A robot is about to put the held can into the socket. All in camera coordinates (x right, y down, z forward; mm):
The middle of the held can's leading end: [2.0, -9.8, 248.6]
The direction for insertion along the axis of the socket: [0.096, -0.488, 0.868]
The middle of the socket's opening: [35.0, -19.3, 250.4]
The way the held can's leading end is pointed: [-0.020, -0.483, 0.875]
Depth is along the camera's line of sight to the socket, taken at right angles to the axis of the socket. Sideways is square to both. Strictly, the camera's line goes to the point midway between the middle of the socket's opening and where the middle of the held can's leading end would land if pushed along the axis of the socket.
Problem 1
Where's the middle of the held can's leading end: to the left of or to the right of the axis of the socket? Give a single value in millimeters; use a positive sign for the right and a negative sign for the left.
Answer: -32.1
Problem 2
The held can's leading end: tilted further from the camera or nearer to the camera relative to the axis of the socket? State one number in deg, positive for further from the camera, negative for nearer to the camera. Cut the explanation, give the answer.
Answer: 1
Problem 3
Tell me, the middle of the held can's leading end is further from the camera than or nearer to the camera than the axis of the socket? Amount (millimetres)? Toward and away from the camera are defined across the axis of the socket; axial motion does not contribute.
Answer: further, 8.3 mm
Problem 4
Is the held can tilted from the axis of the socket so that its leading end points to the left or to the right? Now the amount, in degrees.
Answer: left, 7°
